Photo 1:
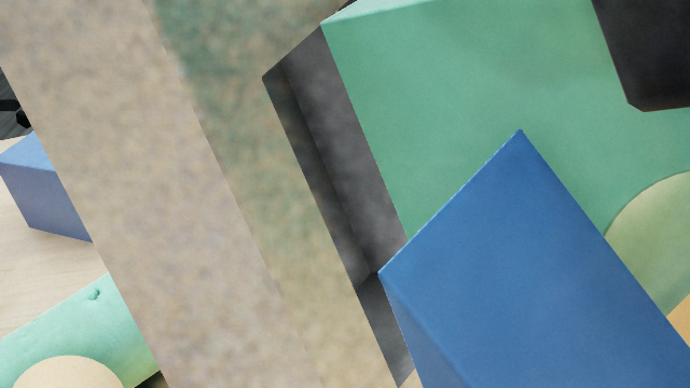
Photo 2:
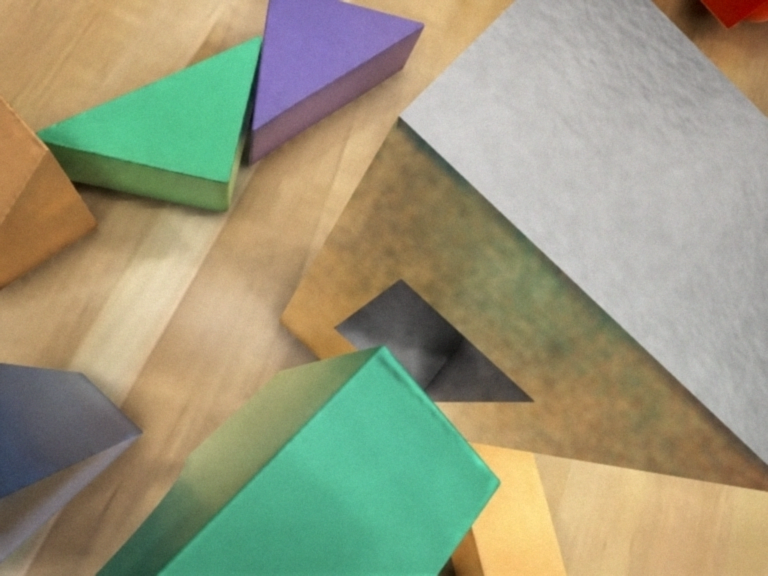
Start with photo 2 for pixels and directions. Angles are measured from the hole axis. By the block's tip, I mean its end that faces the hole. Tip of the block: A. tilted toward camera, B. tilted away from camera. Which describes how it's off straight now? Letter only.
B
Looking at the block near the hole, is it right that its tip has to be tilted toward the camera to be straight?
Yes
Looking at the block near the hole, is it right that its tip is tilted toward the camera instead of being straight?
No
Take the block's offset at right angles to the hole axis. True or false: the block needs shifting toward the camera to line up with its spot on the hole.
False
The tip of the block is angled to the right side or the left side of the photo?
It is angled to the right side.
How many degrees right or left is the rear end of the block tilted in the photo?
4° left.
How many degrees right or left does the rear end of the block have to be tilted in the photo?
4° right.
